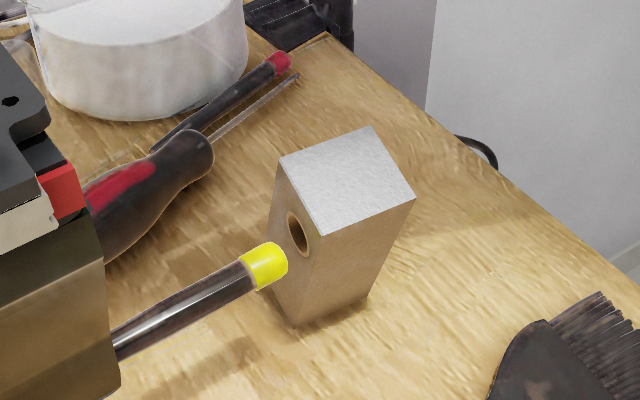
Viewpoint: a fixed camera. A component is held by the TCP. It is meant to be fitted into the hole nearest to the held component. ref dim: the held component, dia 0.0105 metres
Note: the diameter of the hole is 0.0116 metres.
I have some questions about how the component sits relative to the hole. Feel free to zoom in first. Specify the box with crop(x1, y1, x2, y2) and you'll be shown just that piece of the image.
crop(120, 120, 390, 390)
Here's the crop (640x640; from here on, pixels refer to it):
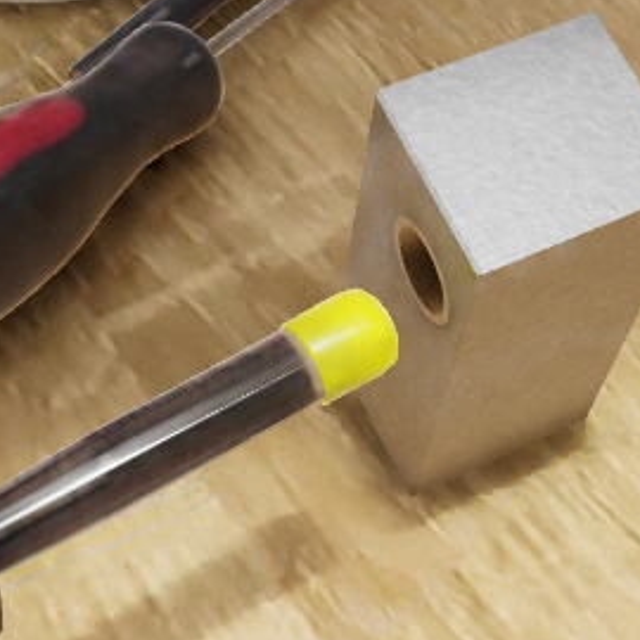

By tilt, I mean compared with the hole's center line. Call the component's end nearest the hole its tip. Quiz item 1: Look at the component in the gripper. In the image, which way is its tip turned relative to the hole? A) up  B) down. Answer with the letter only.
A

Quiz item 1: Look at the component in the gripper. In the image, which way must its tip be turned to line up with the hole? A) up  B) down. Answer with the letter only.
B

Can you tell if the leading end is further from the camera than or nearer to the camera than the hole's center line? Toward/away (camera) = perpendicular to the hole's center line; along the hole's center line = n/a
nearer

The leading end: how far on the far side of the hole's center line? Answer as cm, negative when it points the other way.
-0.48

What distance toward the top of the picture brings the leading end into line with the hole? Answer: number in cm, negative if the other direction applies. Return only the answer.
0.38

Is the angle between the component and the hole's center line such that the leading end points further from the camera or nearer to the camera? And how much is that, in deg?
5° further

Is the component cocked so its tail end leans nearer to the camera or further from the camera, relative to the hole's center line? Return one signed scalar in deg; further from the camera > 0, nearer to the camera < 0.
-5
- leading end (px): [380, 322]
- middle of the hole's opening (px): [421, 270]
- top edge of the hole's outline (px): [402, 225]
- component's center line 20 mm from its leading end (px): [230, 404]
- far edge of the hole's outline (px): [408, 276]
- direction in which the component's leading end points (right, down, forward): [0.81, -0.42, 0.41]
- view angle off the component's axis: 70°
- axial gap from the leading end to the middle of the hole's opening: 0.83 cm
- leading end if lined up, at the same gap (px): [358, 296]
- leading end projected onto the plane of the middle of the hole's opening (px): [444, 296]
